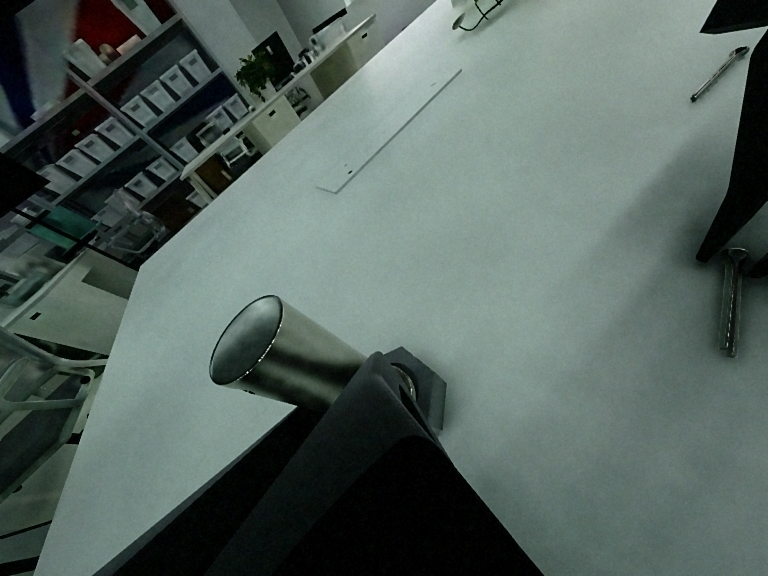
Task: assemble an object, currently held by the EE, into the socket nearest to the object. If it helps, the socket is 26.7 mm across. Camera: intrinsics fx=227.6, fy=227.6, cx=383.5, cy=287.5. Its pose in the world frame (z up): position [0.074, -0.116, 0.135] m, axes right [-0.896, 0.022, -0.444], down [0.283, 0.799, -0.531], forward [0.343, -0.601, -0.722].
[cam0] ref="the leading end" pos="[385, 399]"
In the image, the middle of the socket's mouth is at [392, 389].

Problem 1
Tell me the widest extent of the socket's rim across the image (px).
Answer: 58 px

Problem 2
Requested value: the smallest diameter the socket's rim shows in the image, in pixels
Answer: 49 px

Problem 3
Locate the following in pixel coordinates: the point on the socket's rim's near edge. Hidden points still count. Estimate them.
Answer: [416, 400]

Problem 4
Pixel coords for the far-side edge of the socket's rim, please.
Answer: [371, 380]

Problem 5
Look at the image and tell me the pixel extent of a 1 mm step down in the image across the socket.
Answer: 2.2

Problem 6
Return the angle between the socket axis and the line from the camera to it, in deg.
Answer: 27°

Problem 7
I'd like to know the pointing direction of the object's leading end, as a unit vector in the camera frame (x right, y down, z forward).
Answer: [0.45, 0.55, 0.70]

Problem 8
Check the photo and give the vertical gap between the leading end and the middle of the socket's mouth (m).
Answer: 0.0206 m

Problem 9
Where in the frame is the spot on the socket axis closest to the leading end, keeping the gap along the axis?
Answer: [372, 379]

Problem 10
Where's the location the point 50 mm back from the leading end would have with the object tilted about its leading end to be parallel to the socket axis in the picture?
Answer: [294, 363]

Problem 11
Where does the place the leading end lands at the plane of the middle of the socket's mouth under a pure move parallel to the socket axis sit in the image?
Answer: [405, 407]

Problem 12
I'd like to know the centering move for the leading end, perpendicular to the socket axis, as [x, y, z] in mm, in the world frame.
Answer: [5.9, -8.5, 0.0]

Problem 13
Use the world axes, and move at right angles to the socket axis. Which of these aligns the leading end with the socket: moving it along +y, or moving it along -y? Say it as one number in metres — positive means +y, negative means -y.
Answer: -0.0085

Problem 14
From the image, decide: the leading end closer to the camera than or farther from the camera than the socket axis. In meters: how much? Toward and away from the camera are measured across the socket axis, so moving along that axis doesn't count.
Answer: closer, 0.0091 m

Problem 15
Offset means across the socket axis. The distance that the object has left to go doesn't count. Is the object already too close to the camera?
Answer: Yes

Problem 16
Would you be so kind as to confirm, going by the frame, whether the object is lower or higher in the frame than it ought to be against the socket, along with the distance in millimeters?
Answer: Lower, 4.9 mm

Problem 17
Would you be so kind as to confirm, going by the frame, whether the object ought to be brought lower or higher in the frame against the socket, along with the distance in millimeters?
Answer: Higher, 4.9 mm

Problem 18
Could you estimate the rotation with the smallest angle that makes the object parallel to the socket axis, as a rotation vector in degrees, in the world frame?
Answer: [-2, 0, 0]

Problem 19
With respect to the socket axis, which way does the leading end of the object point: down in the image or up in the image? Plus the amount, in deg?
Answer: down, 1°

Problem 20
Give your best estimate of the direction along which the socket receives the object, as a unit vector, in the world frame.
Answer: [0.00, 0.00, -1.00]
